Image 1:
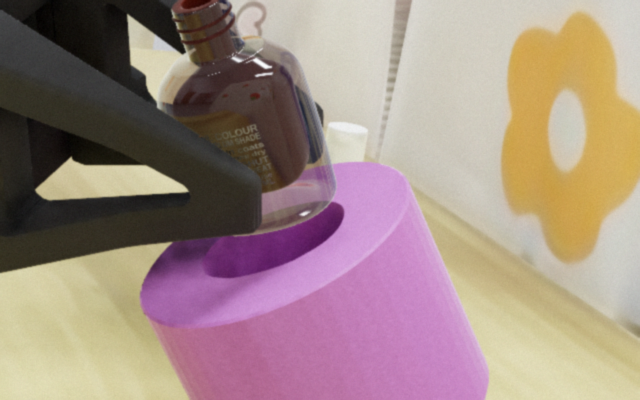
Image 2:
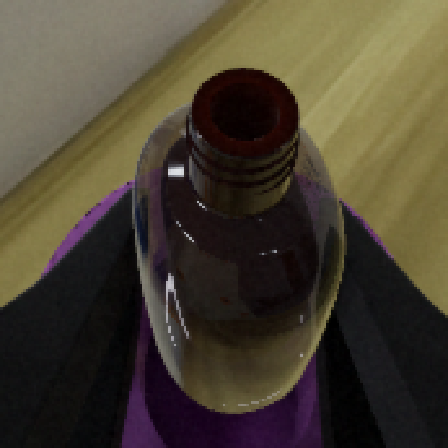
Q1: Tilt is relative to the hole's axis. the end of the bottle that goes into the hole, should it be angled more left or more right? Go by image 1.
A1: right
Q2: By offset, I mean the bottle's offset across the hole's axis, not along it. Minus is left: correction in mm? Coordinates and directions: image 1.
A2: -3 mm
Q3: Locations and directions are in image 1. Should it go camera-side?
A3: No.
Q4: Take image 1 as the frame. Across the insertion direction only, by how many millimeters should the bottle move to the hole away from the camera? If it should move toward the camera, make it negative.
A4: +3 mm
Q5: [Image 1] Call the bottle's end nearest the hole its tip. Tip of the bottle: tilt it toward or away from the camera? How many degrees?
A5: Toward, 4°
